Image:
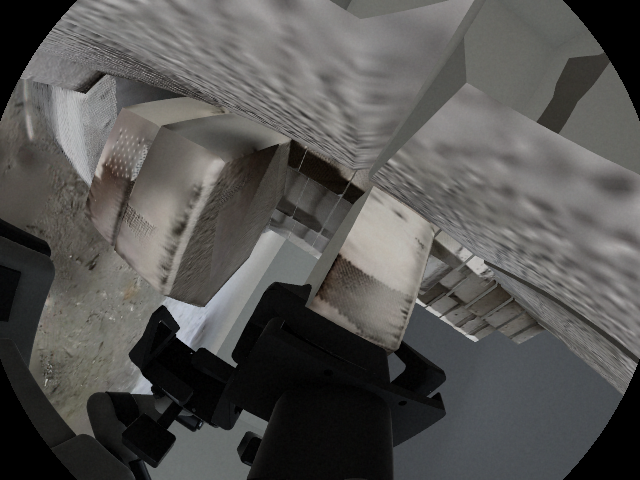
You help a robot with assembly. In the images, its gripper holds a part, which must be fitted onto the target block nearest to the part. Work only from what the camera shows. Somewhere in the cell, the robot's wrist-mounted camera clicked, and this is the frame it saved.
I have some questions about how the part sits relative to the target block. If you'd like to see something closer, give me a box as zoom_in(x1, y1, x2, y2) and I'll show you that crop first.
zoom_in(0, 80, 370, 450)
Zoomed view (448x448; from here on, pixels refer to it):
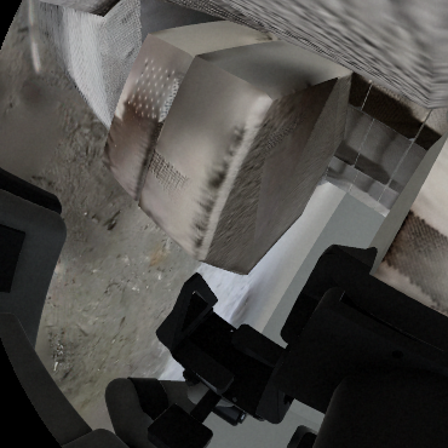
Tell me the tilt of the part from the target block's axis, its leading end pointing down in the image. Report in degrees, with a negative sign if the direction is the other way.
-1
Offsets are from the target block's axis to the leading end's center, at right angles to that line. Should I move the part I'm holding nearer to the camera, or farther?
I should move it nearer.
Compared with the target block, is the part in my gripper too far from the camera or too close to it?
It's too far from the camera.
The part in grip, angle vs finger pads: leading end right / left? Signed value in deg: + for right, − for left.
-90
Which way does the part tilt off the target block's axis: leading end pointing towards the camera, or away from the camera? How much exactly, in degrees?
towards, 1 deg
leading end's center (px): (381, 232)
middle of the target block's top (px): (291, 180)
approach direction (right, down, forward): [-0.86, -0.51, 0.01]
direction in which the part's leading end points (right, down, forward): [-0.86, -0.52, 0.00]
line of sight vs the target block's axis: 71 deg
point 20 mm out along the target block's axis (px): (310, 191)
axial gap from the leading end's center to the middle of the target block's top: 92 mm
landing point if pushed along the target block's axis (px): (296, 181)
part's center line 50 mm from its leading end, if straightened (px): (428, 259)
